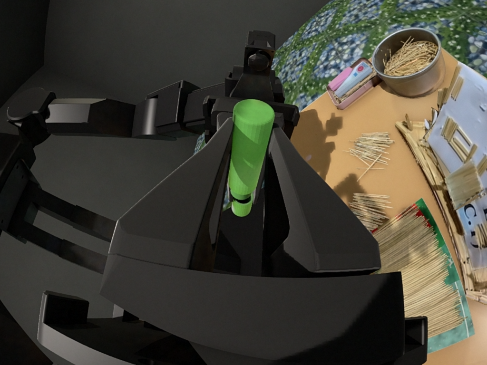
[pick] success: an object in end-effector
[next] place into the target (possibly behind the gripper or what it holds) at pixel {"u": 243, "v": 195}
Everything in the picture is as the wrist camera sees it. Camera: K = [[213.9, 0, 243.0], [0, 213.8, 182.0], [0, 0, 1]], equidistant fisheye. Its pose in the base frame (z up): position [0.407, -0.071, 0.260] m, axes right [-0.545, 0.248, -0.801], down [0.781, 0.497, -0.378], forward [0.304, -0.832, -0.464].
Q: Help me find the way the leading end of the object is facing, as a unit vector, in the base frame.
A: [0.74, -0.43, -0.52]
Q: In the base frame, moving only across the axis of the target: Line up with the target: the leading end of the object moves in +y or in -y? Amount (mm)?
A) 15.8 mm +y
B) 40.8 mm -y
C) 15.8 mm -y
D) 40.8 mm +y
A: C
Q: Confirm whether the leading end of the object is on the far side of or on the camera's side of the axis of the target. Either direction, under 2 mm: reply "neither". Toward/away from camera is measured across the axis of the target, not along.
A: Camera's side
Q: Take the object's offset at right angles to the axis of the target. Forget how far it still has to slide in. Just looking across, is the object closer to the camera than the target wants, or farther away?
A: closer
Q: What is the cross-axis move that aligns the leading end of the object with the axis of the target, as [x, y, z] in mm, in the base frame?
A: [-11.4, -15.8, -2.9]
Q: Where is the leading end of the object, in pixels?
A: (241, 190)
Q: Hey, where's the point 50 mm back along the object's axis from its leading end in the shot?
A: (249, 138)
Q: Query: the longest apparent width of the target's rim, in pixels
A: 18 px
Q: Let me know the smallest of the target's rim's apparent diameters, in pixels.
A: 15 px
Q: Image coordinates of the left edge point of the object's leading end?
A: (230, 188)
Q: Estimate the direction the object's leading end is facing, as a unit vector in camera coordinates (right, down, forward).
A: [-0.10, 0.56, 0.82]
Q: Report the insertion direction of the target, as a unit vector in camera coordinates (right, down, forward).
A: [-0.08, 0.56, 0.83]
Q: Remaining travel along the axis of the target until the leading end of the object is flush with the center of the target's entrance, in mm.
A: 39.6 mm
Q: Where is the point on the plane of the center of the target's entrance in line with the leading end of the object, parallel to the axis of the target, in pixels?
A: (237, 214)
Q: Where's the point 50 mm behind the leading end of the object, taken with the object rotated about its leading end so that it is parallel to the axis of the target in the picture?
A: (248, 138)
